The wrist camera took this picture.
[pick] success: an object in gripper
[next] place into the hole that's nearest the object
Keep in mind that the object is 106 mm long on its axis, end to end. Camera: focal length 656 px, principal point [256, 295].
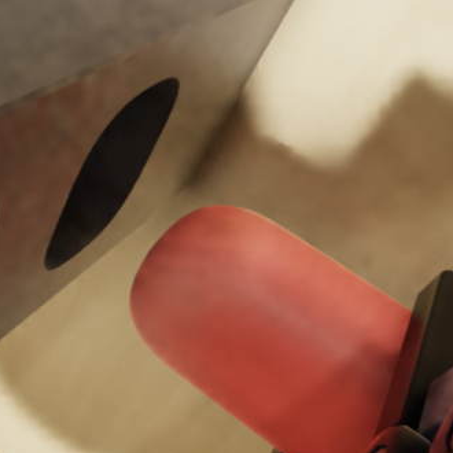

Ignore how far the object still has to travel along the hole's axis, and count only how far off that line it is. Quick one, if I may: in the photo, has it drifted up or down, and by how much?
Down, 4.7 mm
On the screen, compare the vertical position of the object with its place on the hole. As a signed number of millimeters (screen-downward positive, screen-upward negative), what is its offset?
+4.7 mm
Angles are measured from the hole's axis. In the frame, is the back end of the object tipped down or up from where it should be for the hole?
up
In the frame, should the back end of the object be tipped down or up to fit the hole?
down
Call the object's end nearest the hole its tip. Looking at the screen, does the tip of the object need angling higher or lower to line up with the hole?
Higher
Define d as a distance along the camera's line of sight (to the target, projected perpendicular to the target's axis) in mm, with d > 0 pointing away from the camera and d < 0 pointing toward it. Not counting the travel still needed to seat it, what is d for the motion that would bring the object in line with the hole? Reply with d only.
-8.7
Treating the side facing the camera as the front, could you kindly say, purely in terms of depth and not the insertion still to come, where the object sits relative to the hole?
Behind it
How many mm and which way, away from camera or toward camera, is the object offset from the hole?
8.7 mm away from the camera.
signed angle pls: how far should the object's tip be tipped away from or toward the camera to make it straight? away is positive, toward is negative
+4°
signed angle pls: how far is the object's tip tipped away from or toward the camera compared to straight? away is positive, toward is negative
-4°
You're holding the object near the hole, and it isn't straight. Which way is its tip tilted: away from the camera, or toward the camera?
toward
